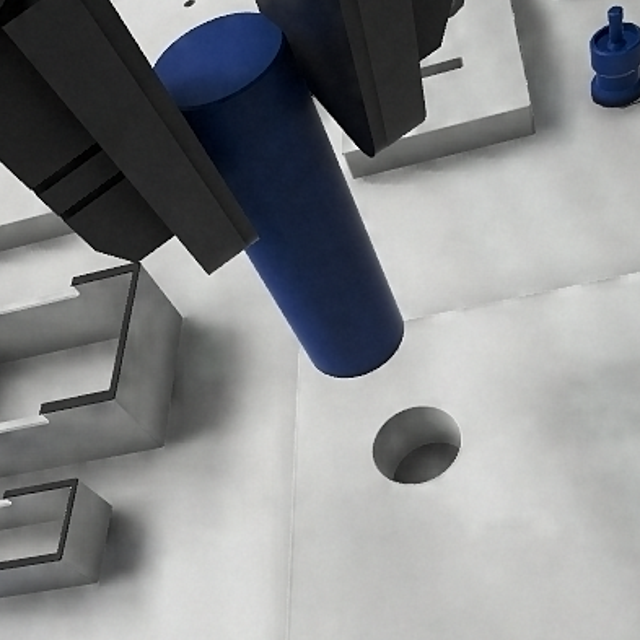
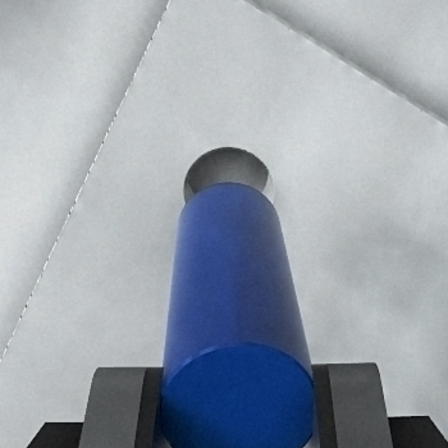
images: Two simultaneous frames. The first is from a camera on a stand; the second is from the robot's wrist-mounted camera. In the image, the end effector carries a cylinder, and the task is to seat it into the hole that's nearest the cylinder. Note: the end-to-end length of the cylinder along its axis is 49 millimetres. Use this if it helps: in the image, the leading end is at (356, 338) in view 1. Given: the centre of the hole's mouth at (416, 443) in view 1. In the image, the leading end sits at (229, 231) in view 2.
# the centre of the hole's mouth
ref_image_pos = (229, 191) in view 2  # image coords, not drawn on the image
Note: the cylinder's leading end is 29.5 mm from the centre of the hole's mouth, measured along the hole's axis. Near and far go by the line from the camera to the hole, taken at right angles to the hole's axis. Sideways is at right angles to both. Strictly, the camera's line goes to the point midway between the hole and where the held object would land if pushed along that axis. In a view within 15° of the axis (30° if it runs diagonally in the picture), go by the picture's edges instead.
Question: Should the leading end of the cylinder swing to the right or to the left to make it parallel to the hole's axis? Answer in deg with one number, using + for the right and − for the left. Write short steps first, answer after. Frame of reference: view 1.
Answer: Leading end at (356, 338)
30 mm back along its center line: (283, 193)
If it were straight, that would be at (282, 192)
The difference has a component of 0.2 px to the left
At about 7.87 px/mm, that's 0.2 / 7.87 = 0.0 mm
Its tail end leans asin(0.0 / 30) = 0° that way
=> 0
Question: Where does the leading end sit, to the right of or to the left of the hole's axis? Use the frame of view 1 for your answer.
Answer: left
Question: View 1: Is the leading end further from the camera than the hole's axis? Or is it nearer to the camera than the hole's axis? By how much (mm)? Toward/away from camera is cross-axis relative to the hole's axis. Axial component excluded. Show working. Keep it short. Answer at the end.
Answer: View 1: leading end at (356, 338), hole at (416, 443)
View 2: leading end at (229, 231), hole at (229, 191)
Let g be the gap along the axis, d the offset away from view 1's camera, and s the offset to the right in view 1
s ≈ -1.1 mm
In view 1 it looks 19.2 mm out along the axis: 0.57 g + 0.82 d + 0.01 s = 19.2
In view 2 it looks 6.0 mm out along the axis: 0.31 g - 0.93 d + 0.21 s = 6.0
Solving: g = 29.3 mm, d = 3.1 mm
=> 3.1 mm further
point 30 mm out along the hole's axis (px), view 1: (368, 346)
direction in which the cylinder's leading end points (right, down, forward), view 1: [0.26, 0.49, 0.83]
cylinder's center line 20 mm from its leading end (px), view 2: (232, 287)
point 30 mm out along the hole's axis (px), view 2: (233, 252)
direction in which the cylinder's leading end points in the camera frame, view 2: [-0.07, -0.49, 0.87]
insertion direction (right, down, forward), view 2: [-0.07, -0.48, 0.87]
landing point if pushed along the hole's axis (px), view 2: (225, 175)
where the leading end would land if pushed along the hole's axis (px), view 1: (404, 434)
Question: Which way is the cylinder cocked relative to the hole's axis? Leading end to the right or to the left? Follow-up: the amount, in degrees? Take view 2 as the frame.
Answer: 0°
